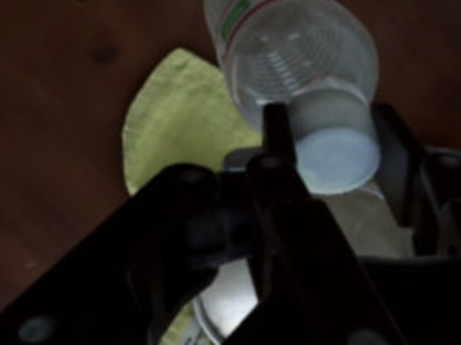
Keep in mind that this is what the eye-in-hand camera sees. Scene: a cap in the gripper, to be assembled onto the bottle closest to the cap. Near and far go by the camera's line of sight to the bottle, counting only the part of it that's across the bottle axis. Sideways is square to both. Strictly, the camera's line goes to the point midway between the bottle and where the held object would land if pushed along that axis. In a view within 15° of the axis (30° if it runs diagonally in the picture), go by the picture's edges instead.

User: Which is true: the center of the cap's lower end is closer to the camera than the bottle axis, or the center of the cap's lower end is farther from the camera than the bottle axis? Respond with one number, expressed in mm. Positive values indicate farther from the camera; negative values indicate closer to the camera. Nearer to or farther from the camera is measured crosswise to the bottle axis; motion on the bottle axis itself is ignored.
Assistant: -7.5

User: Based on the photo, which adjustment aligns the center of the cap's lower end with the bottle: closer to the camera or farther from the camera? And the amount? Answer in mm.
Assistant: Farther, 7.5 mm

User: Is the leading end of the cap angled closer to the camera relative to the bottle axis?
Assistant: Yes

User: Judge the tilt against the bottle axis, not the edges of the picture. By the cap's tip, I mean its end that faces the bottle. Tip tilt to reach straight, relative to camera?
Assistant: 9° away from the camera.

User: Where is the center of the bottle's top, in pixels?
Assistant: (338, 122)

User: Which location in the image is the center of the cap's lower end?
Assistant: (323, 124)

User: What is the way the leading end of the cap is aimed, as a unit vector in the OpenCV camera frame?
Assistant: [-0.02, -0.56, 0.83]

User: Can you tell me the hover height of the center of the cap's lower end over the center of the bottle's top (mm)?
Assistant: 8.2 mm

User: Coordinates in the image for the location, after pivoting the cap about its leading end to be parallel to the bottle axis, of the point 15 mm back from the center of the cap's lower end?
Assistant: (338, 146)

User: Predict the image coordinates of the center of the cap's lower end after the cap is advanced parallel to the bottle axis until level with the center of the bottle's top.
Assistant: (316, 113)

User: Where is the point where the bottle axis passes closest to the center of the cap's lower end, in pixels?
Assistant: (346, 133)

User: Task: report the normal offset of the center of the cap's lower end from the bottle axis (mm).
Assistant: 8.7 mm
